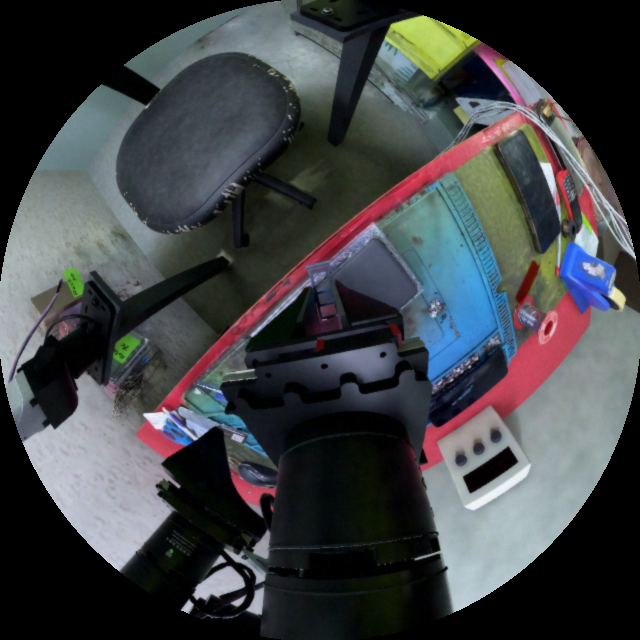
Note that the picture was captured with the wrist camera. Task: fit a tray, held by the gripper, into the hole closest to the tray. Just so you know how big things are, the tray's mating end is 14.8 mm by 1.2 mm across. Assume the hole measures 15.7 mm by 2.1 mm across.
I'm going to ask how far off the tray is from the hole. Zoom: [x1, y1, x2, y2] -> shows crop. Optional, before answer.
[280, 250, 380, 350]
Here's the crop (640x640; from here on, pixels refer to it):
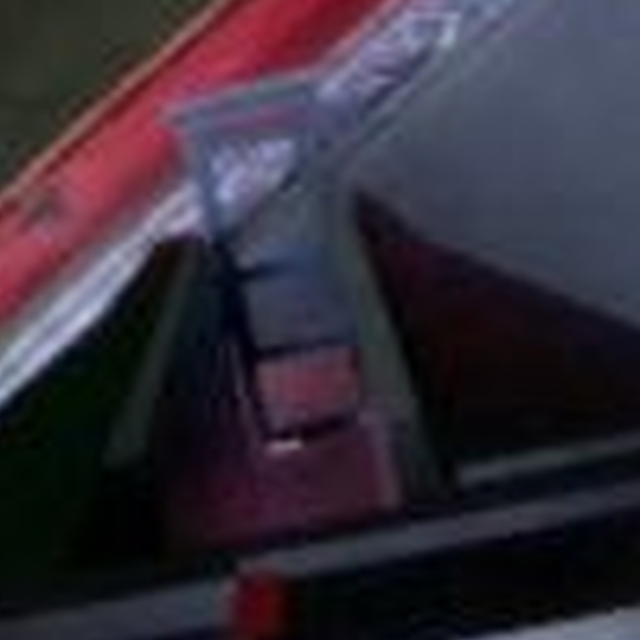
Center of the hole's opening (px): x=333, y=429
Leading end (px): x=319, y=434
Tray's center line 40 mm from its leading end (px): x=242, y=104
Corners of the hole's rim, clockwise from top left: x=271, y=445, x=395, y=406, x=396, y=413, x=271, y=452
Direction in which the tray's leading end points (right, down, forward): [0.23, 0.91, 0.35]
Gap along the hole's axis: 1 mm
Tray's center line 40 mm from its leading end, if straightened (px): x=207, y=117
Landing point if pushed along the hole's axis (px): x=321, y=439

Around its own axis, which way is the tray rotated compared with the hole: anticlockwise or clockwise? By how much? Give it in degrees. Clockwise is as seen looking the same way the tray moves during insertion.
0°

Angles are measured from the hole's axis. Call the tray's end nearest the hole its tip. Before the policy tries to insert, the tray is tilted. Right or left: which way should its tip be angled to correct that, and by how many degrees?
Right, 6 degrees

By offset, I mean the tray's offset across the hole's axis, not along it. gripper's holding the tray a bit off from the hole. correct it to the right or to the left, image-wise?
to the right

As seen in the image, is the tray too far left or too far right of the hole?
Too far left

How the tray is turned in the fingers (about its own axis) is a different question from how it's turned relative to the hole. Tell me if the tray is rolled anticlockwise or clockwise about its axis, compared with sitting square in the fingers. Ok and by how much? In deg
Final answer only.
0°
